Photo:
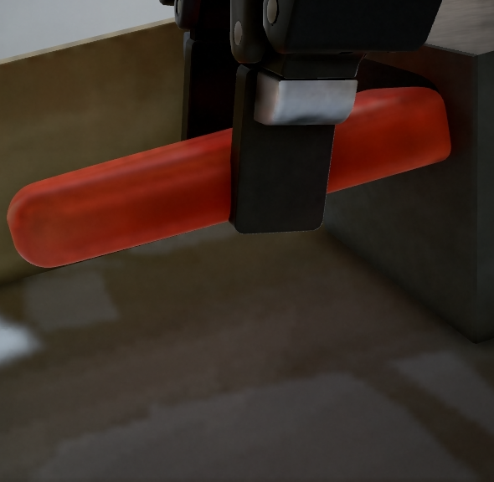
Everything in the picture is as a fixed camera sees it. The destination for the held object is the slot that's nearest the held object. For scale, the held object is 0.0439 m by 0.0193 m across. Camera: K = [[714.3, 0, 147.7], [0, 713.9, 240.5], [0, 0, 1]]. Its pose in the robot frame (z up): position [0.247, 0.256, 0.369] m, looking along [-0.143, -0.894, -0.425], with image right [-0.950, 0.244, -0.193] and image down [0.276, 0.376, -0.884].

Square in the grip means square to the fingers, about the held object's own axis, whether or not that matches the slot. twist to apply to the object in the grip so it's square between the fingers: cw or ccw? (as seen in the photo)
cw

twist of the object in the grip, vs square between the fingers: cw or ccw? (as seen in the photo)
ccw
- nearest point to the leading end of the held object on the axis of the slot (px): [389, 104]
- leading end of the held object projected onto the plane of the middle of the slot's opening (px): [401, 122]

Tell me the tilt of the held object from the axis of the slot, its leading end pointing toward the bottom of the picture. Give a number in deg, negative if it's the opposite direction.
0
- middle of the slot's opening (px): [390, 104]

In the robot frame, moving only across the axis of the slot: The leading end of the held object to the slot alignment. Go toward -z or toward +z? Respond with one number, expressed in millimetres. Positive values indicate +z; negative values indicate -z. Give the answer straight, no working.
4

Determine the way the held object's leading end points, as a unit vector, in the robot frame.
[-1.00, 0.00, 0.00]

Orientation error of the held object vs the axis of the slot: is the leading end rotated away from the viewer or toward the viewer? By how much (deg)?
0°
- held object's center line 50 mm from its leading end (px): [225, 172]

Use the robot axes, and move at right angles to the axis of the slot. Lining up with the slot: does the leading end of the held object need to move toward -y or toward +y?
-y
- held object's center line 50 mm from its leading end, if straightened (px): [225, 172]
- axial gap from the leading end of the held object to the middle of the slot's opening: 0 mm
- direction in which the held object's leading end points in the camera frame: [0.95, -0.28, 0.14]
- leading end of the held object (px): [401, 123]

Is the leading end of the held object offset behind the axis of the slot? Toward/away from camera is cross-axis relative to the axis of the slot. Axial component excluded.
no

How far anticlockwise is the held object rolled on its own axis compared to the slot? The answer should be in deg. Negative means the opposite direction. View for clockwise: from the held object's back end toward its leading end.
13
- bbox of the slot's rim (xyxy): [347, 57, 442, 156]

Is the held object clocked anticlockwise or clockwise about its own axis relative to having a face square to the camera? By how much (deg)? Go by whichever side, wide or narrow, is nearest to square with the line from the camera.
clockwise, 9°

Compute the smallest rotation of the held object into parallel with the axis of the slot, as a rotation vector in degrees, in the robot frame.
[0, 0, 0]
